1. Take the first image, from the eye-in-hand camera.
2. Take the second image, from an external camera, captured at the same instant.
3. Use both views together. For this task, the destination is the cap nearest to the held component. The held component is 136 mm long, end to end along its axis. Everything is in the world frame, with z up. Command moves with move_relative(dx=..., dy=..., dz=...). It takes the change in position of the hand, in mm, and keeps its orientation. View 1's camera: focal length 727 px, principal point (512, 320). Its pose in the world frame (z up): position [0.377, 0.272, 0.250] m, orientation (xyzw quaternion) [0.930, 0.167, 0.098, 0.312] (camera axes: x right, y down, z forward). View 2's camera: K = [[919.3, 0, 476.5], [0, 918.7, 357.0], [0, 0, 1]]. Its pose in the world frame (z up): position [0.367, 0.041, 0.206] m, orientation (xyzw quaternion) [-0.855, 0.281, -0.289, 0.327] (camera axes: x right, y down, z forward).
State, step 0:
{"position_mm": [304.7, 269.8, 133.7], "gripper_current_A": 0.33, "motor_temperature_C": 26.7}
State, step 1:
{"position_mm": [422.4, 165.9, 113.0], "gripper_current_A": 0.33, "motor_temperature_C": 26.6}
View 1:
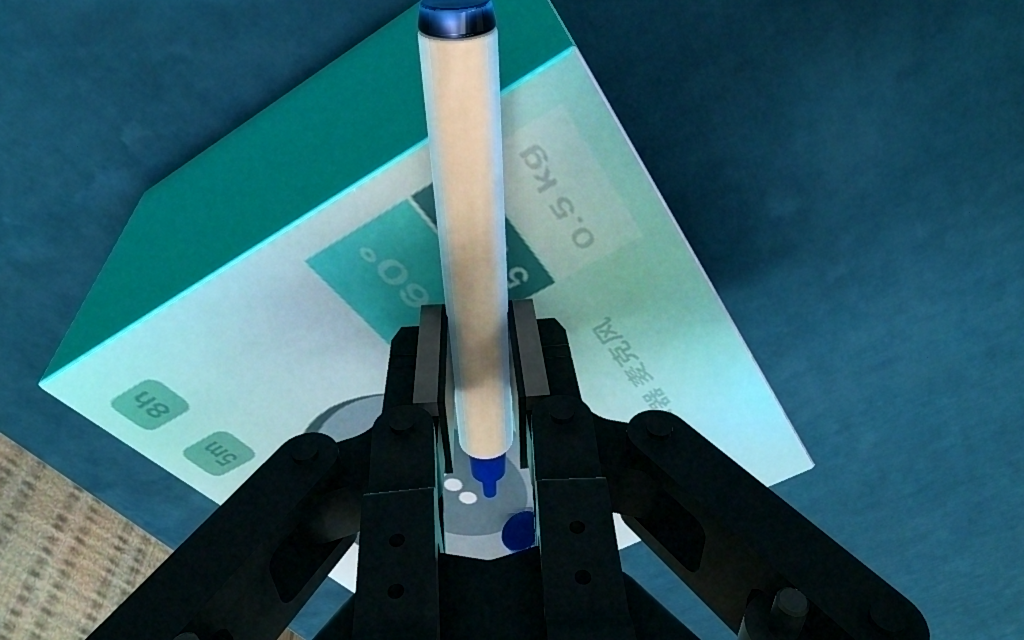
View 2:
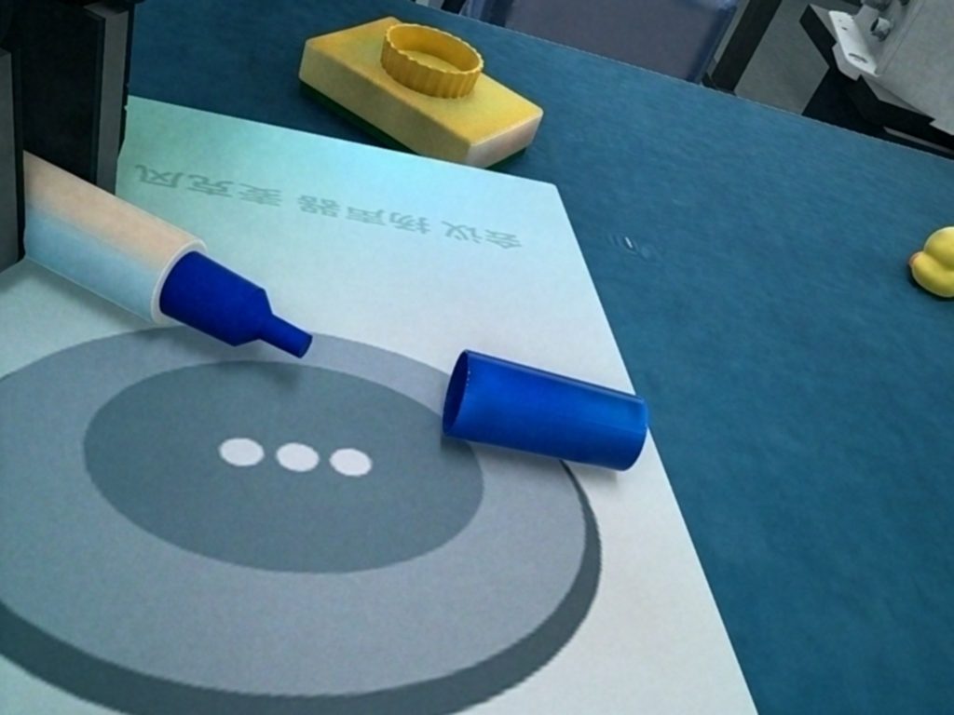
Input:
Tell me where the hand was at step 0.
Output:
[304.7, 269.8, 133.7]
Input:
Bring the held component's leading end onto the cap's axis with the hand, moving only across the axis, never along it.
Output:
move_relative(dx=0.0, dy=0.0, dz=-2.0)
